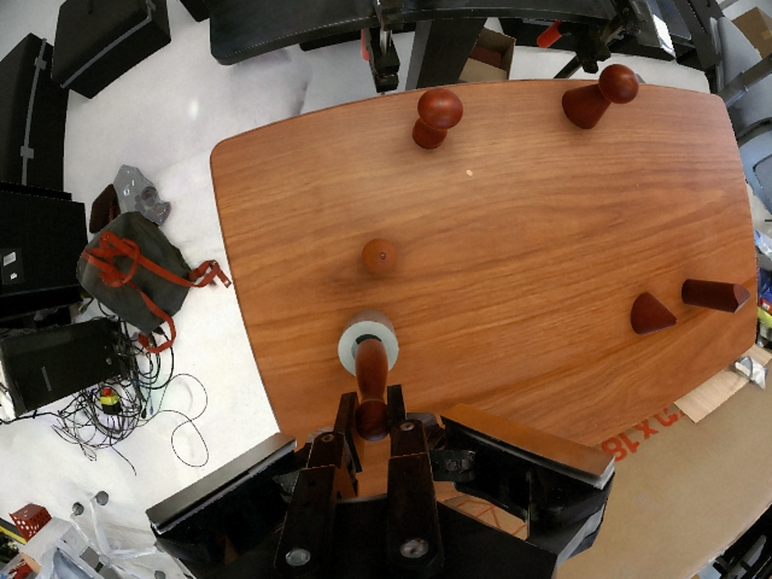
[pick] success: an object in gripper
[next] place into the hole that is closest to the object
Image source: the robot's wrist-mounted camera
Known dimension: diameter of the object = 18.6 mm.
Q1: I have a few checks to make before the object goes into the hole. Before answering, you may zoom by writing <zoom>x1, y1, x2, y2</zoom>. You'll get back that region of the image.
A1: <zoom>290, 310, 420, 440</zoom>
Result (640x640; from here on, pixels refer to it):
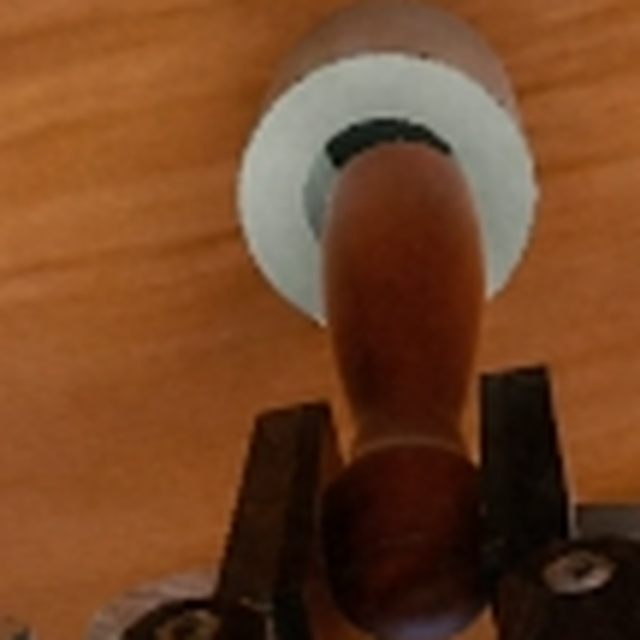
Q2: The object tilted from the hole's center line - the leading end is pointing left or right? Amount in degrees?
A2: left, 2 degrees
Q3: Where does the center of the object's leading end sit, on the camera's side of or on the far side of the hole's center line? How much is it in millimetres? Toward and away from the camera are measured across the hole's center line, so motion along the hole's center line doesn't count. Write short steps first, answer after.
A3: Leading end at [400, 204], hole at [386, 199]
Gap along the axis ≈ 2.7 mm
Pushed straight in, it lands at [400, 198]
Its miss has a component of 1.2 px towards the camera
Scale that way ≈ 7.83 px/mm
Offset = 1.2 / 7.83 = 0.2 mm
So: camera's side, 0.2 mm
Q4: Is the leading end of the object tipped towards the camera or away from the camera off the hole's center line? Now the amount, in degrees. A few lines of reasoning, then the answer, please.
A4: If it were straight, the object would be seen about 16° from end-on
It's seen about 28° from end-on
Its tail end leans 28 - 16 = 12° away from the camera, so its leading end points towards the camera
So: towards, 12 degrees
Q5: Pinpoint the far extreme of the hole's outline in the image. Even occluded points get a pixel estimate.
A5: [384, 277]
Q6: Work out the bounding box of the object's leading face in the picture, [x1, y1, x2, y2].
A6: [327, 139, 473, 267]
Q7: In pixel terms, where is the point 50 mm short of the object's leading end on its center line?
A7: [410, 453]
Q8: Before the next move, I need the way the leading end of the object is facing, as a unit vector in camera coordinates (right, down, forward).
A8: [-0.06, -0.31, 0.95]
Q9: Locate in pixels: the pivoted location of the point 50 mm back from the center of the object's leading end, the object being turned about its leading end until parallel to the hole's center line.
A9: [398, 352]
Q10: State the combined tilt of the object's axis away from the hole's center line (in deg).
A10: 13 degrees
